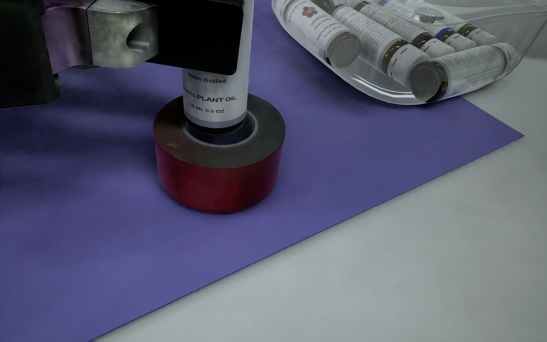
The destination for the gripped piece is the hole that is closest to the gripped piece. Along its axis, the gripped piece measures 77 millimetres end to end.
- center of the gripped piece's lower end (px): (215, 118)
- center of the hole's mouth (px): (220, 123)
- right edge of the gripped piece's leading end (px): (245, 119)
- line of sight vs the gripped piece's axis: 55 degrees
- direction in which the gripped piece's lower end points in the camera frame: [-0.11, 0.73, 0.67]
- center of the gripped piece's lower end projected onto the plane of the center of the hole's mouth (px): (215, 123)
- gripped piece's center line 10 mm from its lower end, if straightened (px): (215, 96)
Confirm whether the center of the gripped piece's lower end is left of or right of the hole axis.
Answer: left
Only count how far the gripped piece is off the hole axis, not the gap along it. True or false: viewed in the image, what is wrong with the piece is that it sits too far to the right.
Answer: False
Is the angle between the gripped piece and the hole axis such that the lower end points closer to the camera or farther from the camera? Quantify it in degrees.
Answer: 1 degree closer
